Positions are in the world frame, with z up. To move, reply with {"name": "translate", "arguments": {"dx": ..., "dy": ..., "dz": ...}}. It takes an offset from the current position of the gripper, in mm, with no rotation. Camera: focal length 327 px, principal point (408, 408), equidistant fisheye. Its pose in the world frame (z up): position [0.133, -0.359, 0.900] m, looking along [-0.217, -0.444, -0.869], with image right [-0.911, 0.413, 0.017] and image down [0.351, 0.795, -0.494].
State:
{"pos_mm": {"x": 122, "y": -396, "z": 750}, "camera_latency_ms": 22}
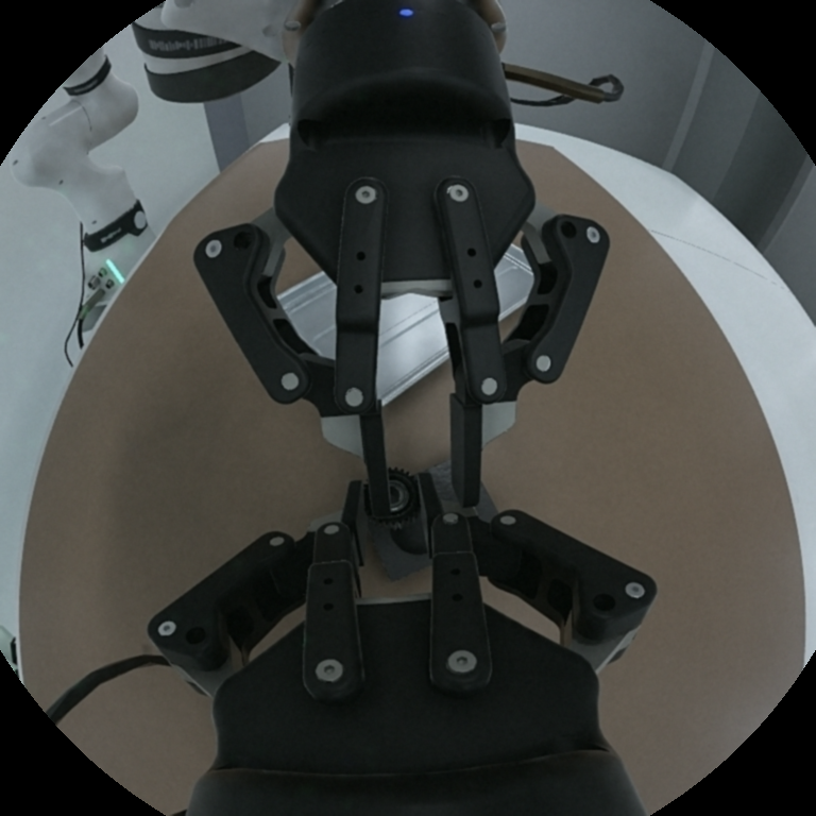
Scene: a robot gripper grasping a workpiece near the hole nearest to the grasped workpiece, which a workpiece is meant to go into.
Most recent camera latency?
22 ms
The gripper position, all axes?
{"x": 122, "y": -396, "z": 750}
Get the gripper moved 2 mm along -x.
{"name": "translate", "arguments": {"dx": -2, "dy": 0, "dz": 0}}
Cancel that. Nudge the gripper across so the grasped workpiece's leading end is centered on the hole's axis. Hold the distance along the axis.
{"name": "translate", "arguments": {"dx": -8, "dy": 14, "dz": 0}}
